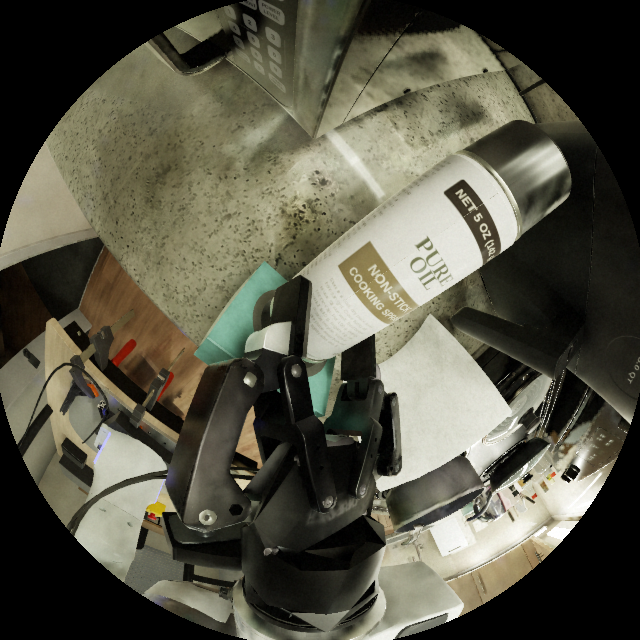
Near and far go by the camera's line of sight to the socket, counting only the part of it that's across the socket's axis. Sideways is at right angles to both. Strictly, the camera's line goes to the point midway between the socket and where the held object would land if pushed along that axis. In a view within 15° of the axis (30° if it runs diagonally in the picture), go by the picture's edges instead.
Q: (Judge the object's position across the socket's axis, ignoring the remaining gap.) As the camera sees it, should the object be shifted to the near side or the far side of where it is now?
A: the far side
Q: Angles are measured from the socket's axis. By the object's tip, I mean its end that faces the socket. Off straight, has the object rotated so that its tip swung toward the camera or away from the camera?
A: Toward the camera
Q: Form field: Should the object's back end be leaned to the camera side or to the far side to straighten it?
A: The back end should be leaned 4° to the camera side.
